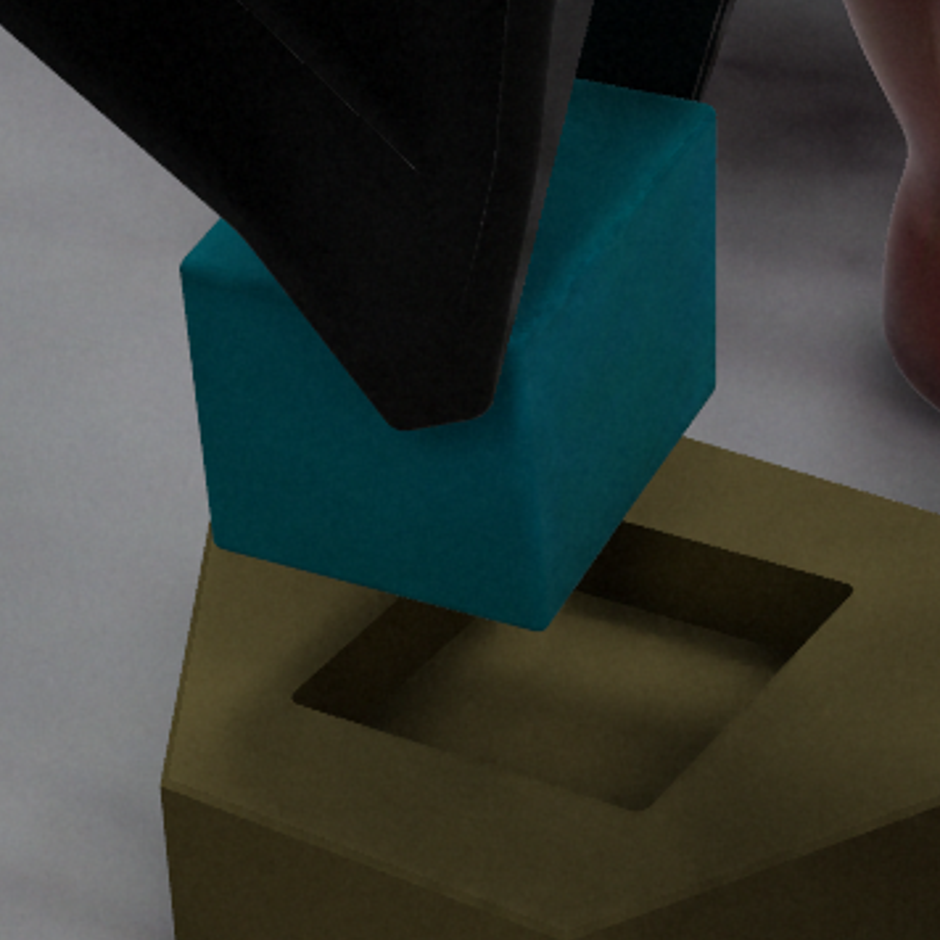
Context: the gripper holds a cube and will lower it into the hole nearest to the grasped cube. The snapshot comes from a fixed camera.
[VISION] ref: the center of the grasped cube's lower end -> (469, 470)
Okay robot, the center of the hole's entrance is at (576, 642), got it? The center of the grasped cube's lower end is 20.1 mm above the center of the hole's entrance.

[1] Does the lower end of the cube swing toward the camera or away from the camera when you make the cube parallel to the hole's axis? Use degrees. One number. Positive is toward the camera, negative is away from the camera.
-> 8
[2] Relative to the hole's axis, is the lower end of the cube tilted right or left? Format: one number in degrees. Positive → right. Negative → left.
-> 3
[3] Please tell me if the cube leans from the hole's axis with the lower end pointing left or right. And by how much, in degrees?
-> 3° right
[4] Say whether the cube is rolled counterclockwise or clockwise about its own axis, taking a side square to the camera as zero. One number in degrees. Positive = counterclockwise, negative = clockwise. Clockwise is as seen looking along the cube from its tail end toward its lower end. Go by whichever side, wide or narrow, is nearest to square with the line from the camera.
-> -32
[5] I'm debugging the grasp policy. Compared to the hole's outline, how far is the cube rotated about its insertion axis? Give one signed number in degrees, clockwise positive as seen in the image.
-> -4°
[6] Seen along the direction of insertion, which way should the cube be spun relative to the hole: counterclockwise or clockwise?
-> It should be spun clockwise.
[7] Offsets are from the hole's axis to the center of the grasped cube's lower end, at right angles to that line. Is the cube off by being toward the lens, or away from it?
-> Away from the lens, 5.0 mm.
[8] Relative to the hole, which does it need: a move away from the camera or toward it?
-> toward
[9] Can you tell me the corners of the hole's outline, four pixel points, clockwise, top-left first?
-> (286, 698), (526, 483), (856, 588), (633, 825)
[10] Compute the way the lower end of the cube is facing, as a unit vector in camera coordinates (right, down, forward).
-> [0.08, 0.75, 0.66]
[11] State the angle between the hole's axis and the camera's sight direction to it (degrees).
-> 54
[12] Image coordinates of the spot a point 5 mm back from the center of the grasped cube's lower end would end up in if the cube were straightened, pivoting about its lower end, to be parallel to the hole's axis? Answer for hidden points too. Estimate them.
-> (467, 431)
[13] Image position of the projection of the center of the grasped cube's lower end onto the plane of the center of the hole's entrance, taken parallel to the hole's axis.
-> (475, 619)
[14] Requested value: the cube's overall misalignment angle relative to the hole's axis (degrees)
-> 9
